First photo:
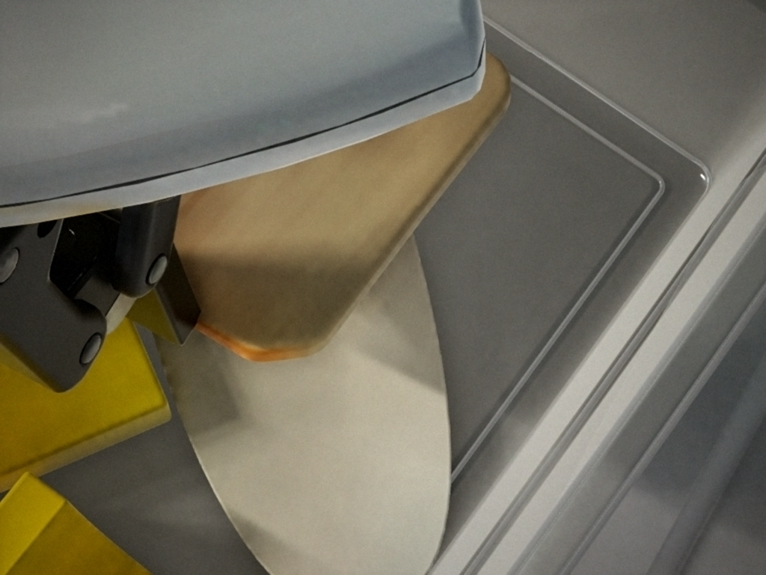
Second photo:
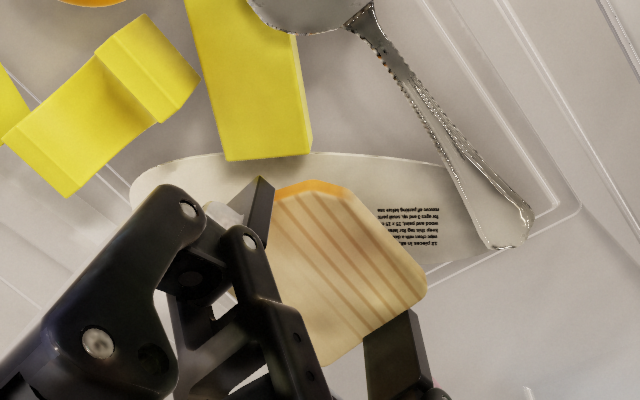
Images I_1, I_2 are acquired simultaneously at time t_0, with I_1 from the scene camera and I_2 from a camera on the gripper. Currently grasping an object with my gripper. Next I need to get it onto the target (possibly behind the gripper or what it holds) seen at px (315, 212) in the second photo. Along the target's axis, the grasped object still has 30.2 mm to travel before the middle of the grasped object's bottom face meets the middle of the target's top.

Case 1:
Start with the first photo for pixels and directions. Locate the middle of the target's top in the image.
(267, 226)
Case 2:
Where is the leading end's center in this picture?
(276, 153)
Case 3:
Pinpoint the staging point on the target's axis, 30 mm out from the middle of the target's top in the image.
(261, 175)
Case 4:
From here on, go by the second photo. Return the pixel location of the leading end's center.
(316, 267)
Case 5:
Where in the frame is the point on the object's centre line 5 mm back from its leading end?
(315, 276)
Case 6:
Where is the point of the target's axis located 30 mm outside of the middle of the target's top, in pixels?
(307, 258)
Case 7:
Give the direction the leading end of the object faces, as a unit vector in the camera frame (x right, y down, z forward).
[0.07, -0.53, 0.85]
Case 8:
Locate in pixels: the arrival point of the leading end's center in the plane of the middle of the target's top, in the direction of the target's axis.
(323, 220)
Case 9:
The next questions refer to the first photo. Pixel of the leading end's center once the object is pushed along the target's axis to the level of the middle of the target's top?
(281, 205)
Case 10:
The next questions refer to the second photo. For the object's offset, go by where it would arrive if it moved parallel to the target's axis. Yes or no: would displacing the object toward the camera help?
Yes
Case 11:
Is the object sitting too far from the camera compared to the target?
Yes
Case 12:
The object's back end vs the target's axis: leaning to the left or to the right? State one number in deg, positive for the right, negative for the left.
1
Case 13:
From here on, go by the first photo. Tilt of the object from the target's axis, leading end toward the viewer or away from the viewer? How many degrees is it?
1° toward
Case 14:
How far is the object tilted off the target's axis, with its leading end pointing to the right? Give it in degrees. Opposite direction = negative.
0
